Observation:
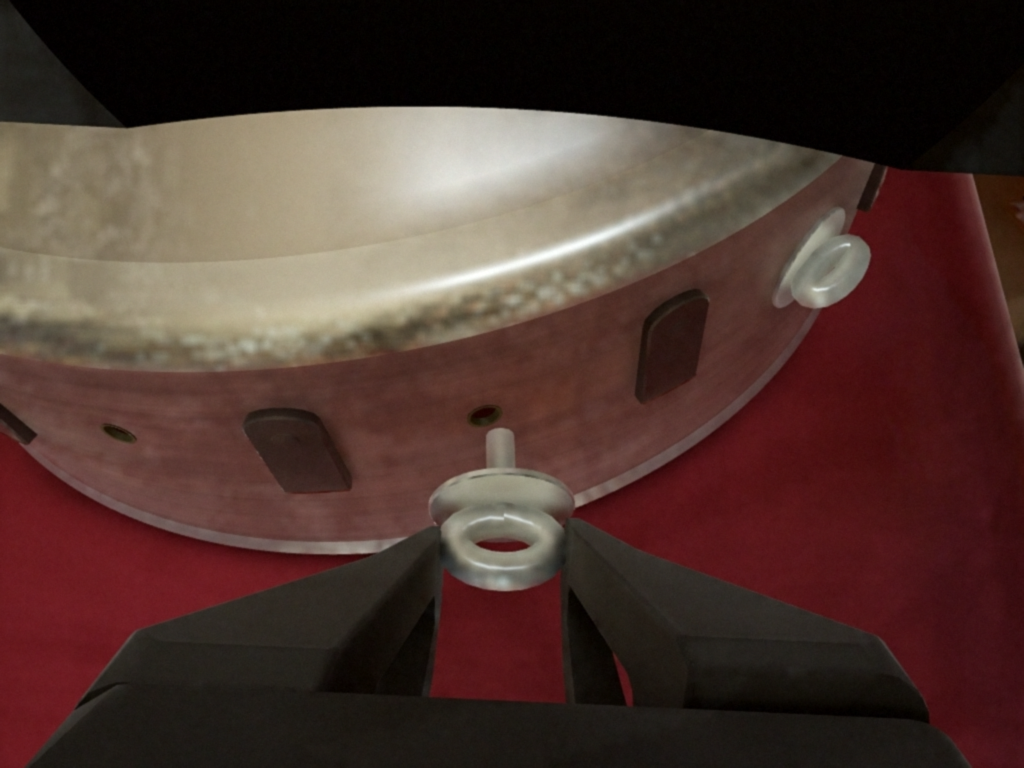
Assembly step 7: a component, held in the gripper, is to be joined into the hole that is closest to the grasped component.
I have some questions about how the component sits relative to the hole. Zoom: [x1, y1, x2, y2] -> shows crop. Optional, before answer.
[310, 270, 640, 600]
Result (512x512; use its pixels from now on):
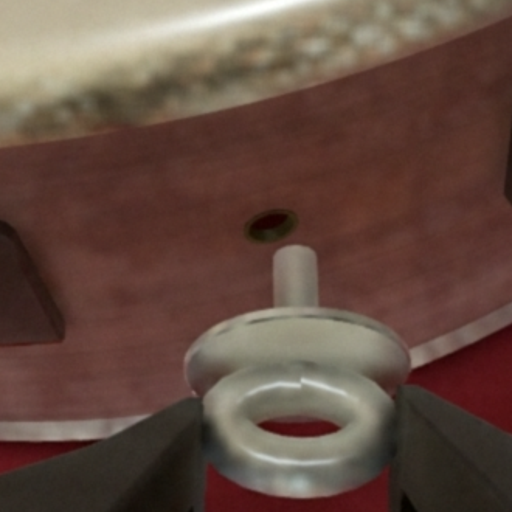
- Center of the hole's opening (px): (271, 228)
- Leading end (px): (295, 257)
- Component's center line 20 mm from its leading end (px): (298, 399)
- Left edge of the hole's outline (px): (249, 234)
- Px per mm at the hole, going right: 7.2
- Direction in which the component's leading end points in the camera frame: [-0.03, -0.80, 0.60]
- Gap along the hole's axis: 10.3 mm
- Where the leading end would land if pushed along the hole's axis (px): (276, 193)
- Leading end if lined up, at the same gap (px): (289, 290)
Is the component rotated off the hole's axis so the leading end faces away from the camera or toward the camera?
Away
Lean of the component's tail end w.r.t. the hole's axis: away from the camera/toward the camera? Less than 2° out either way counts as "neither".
Toward
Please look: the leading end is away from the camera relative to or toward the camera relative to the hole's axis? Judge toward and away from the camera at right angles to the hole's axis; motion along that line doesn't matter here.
Toward
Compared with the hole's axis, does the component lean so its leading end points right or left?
Right
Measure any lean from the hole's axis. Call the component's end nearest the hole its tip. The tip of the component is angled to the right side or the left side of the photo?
It is angled to the right side.
